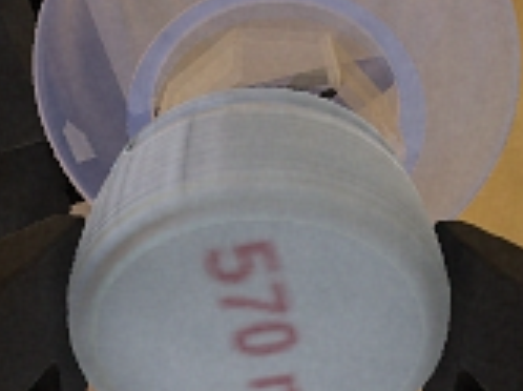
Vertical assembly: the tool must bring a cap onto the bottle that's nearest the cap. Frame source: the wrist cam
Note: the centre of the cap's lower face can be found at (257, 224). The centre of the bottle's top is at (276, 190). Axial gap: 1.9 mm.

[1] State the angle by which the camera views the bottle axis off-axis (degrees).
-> 28°

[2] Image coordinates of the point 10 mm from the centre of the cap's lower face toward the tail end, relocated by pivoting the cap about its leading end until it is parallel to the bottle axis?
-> (256, 278)

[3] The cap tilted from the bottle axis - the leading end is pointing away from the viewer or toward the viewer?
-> Toward

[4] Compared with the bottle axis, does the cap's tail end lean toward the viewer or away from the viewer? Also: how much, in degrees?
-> Away, 5°

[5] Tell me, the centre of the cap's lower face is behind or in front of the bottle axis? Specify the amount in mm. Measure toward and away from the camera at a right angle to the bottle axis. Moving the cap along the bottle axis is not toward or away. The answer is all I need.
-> Behind, 2.9 mm

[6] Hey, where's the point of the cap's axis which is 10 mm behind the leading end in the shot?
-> (258, 286)

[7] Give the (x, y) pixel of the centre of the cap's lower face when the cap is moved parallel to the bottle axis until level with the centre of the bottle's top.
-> (257, 214)

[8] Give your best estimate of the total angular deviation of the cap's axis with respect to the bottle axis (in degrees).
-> 5°
